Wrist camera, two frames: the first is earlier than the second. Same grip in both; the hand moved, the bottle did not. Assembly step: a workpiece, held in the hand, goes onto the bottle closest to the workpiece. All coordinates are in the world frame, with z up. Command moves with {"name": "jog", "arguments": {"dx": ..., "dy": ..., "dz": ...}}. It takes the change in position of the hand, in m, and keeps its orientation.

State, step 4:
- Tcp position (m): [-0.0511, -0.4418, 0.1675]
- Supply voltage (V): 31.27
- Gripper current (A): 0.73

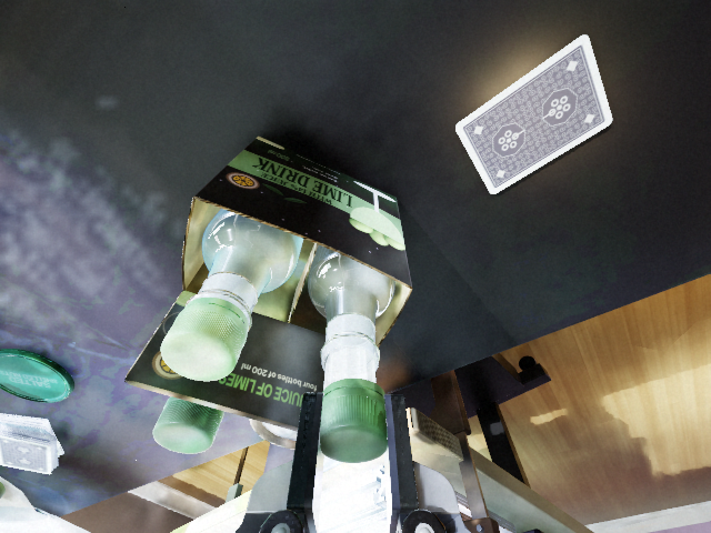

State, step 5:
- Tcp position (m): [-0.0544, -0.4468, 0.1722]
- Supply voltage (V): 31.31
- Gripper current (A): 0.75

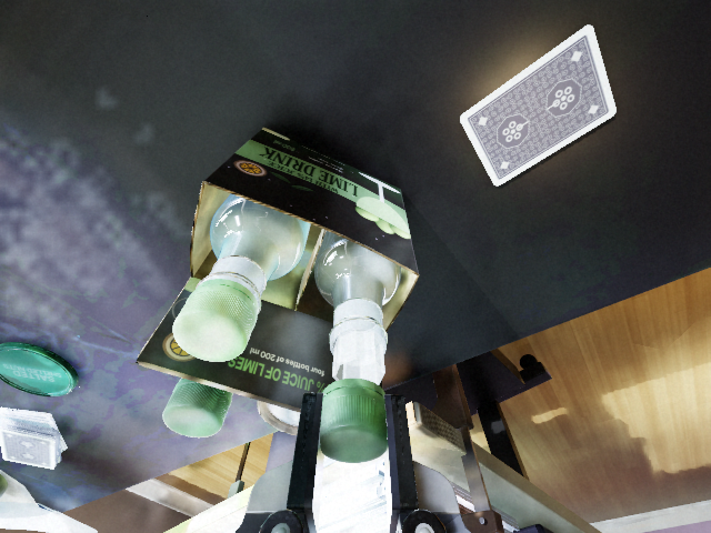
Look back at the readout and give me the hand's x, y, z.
[-0.0544, -0.4468, 0.1722]
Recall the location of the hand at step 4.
[-0.0511, -0.4418, 0.1675]
